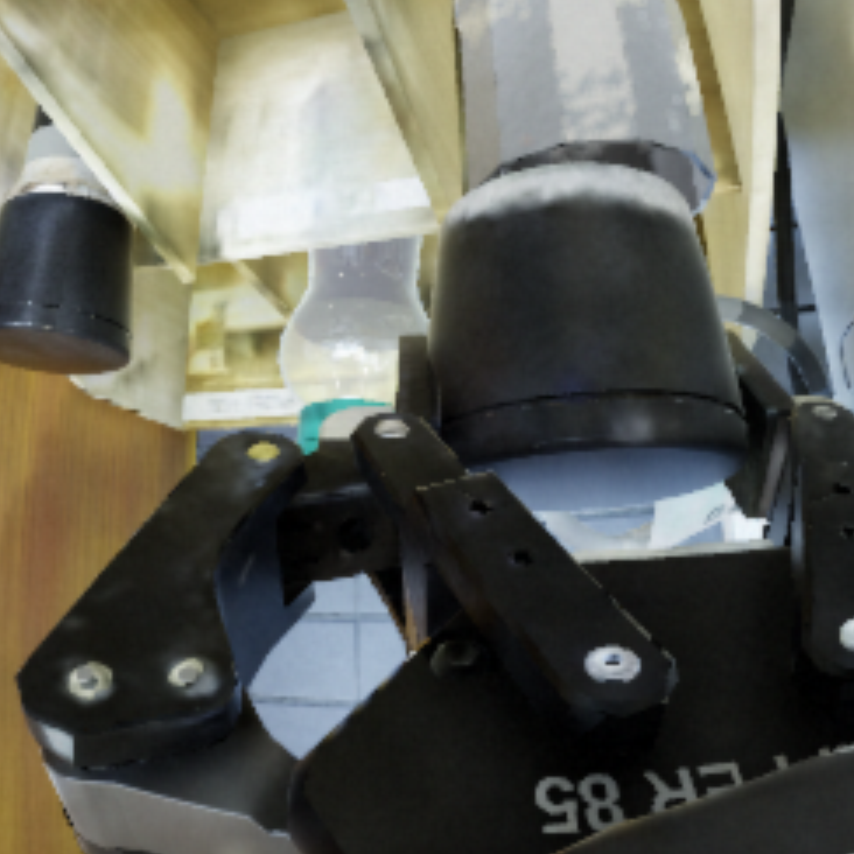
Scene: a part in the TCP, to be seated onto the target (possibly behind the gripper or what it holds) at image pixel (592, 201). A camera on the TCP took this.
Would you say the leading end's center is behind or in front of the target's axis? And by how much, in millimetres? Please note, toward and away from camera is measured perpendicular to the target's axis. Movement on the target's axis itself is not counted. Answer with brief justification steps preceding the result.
Leading end at (565, 227), target at (592, 201)
Gap along the axis ≈ 3.5 mm
Pushed straight on, it lands at (563, 211)
Its miss has a component of 7.1 px away from the viewer
Scale that way ≈ 2.16 px/mm
Offset = 7.1 / 2.16 = 3.3 mm
Answer: 3.3 mm behind
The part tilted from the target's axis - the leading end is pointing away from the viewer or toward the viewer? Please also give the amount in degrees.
3 deg away
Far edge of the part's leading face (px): (571, 279)
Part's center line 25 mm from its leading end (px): (574, 346)
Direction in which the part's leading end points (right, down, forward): [0.02, -0.91, 0.42]
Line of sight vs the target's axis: 64 deg
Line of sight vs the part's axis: 62 deg
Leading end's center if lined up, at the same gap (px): (594, 217)
